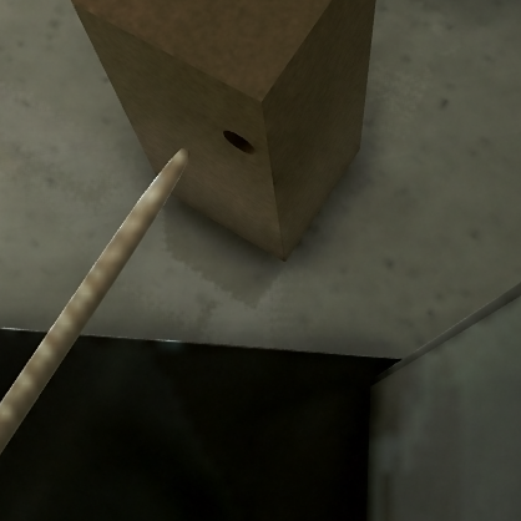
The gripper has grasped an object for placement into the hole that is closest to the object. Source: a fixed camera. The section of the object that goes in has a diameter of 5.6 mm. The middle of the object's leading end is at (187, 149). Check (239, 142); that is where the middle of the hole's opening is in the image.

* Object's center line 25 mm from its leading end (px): (124, 243)
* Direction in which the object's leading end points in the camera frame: [0.55, -0.82, 0.18]
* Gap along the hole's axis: 8.6 mm
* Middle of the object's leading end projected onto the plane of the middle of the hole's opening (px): (209, 118)
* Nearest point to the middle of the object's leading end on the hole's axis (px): (217, 173)
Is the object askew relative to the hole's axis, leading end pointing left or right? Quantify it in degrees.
1° left
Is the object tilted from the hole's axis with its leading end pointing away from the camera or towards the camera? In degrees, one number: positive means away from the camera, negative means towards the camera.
1
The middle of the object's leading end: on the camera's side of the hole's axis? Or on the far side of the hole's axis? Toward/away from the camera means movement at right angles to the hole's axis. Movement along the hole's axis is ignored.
Camera's side
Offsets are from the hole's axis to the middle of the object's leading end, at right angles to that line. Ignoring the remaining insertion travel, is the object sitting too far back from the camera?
No.
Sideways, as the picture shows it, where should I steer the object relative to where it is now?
Further right
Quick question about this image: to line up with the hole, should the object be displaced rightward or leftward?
It should be displaced rightward.
